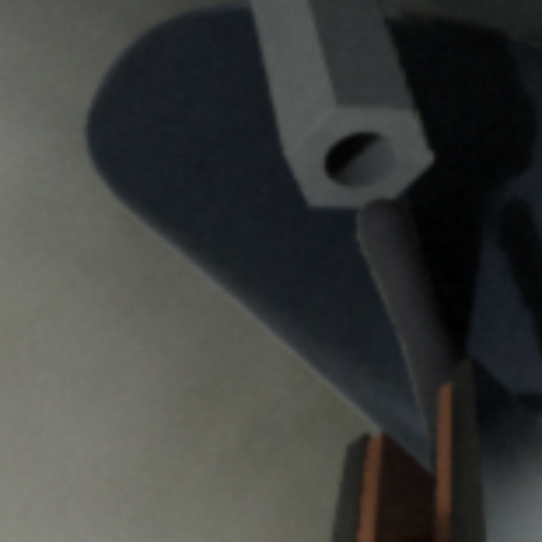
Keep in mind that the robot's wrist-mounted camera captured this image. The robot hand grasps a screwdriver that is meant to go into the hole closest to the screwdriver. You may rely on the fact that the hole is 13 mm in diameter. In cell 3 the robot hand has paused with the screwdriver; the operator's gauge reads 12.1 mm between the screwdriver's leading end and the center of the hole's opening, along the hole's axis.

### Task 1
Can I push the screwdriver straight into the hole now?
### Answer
No. Tilt the screwdriver's tail end 4° to the left and 7° nearer to the camera, pivoting on its leading end. Then slide it straight in.
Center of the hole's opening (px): [361, 160]
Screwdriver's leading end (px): [375, 207]
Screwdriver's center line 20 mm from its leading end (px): [410, 300]
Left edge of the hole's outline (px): [325, 170]
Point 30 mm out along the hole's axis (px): [396, 285]
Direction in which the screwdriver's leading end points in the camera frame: [-0.30, -0.70, 0.64]
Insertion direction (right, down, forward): [-0.22, -0.64, 0.74]
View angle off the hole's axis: 44°
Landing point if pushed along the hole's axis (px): [362, 159]
